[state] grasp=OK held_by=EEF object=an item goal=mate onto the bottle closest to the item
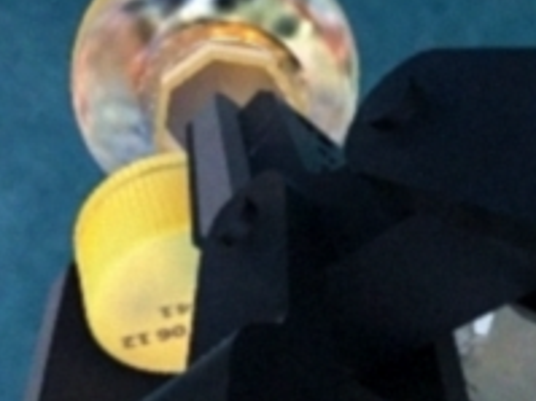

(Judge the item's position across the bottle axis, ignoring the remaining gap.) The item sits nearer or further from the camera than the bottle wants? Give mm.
Further, 15 mm.
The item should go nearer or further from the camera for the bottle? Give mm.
Nearer, 15 mm.
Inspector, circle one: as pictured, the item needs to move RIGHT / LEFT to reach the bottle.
Right
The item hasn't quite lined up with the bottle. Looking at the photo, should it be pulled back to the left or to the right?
It should be pulled back to the right.
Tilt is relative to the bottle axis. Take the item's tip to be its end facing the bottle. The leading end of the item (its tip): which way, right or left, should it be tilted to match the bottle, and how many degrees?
Right, 10°
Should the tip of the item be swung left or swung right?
It should be swung right.
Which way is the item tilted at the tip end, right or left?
Left
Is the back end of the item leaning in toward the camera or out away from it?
away
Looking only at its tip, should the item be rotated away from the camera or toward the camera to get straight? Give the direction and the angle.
Away from the camera, 20°
